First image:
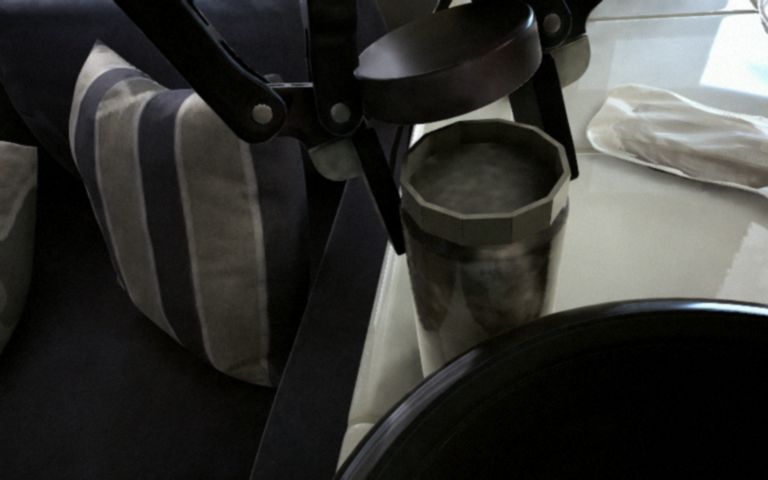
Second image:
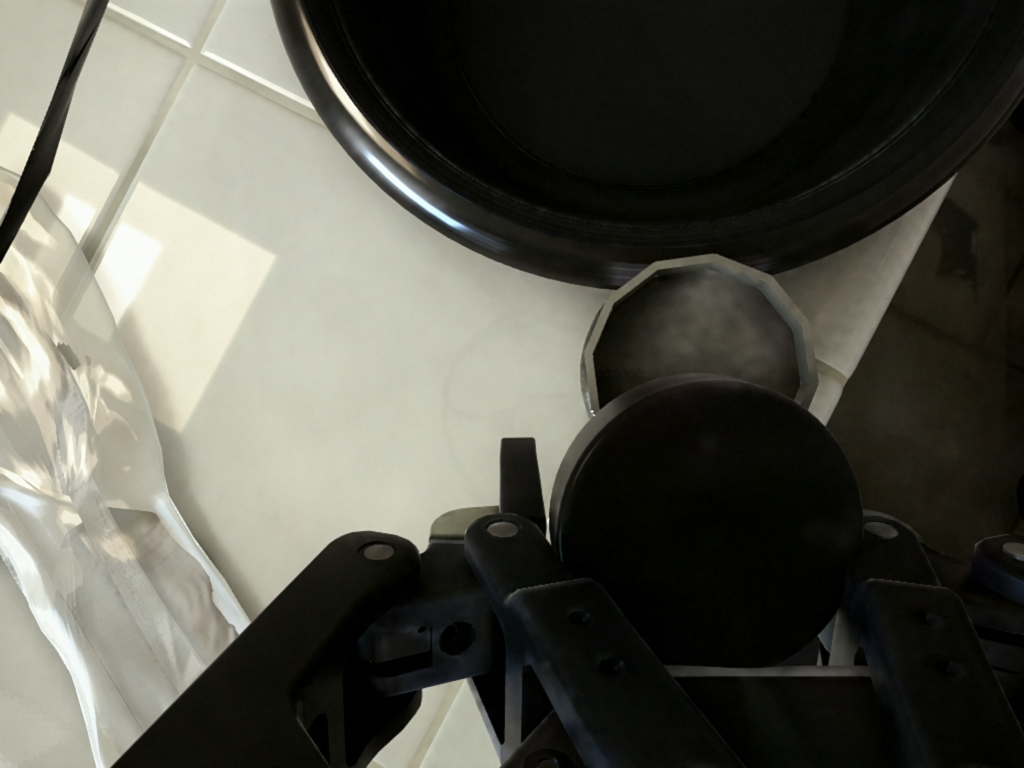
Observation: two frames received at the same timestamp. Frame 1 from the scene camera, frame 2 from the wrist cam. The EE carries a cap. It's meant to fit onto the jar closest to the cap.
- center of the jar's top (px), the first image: (482, 163)
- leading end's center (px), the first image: (450, 79)
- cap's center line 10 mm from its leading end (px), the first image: (439, 40)
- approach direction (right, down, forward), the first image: [0.12, 0.71, 0.69]
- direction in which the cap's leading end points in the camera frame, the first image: [0.33, 0.76, 0.57]
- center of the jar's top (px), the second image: (699, 367)
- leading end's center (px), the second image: (692, 516)
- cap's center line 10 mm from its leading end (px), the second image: (711, 535)
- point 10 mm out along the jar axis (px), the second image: (707, 362)
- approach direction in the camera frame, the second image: [0.10, 0.05, 0.99]
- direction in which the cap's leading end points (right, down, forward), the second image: [-0.06, -0.12, 0.99]
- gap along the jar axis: 9.6 mm
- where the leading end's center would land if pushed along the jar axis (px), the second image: (685, 509)
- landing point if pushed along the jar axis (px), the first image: (451, 113)

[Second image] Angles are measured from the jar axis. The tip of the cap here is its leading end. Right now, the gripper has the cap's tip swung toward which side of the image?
Left

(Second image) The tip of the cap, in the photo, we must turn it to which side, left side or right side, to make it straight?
right

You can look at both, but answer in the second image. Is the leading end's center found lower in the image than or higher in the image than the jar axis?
lower

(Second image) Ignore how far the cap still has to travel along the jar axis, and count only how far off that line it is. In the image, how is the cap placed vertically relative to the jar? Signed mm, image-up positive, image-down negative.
-23.7 mm

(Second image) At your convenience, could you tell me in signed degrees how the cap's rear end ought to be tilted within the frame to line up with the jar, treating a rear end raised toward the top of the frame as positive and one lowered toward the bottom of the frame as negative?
+10°

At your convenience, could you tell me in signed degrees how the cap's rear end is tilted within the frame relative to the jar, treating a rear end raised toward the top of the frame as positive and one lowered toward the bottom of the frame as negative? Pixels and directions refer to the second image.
-10°
